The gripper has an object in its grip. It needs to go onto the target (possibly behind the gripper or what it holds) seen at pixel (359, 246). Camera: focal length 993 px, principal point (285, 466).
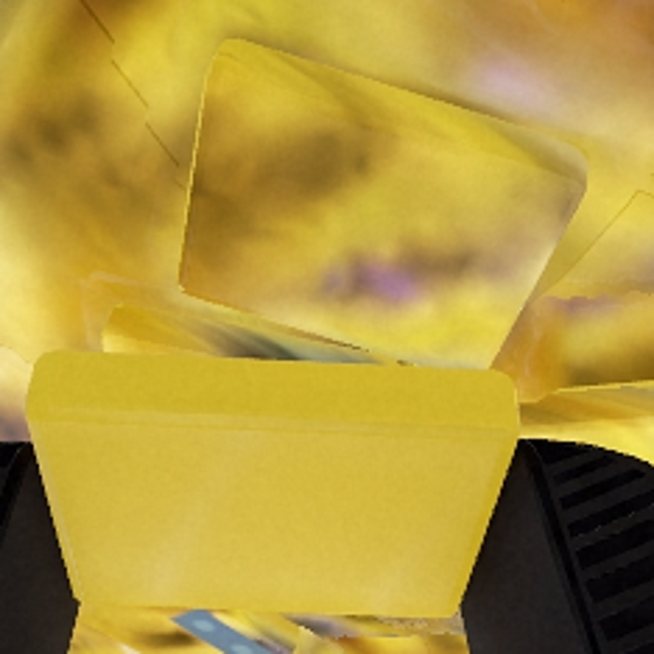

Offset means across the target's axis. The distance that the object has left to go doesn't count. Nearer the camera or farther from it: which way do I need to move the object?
Nearer the camera.
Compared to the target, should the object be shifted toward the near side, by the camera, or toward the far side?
Toward the near side, 3.1 mm.
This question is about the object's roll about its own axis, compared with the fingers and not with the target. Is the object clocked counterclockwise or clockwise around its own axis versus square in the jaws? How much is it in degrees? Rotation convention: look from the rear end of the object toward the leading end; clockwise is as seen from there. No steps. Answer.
Clockwise, 1.6°
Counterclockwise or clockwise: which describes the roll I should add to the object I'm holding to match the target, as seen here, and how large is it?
Clockwise, 9.1°.
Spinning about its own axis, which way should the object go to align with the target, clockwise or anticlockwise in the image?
It should go clockwise.
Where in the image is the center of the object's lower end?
(271, 469)
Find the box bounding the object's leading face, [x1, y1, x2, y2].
[31, 341, 519, 567]
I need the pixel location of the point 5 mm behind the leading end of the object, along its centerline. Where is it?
(269, 513)
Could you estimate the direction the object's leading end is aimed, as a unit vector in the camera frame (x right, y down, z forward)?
[0.03, -0.80, 0.61]
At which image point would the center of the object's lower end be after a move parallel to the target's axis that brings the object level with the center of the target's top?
(332, 261)
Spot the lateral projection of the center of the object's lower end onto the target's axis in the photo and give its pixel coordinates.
(302, 457)
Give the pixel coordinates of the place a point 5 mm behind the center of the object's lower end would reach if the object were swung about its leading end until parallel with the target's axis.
(258, 512)
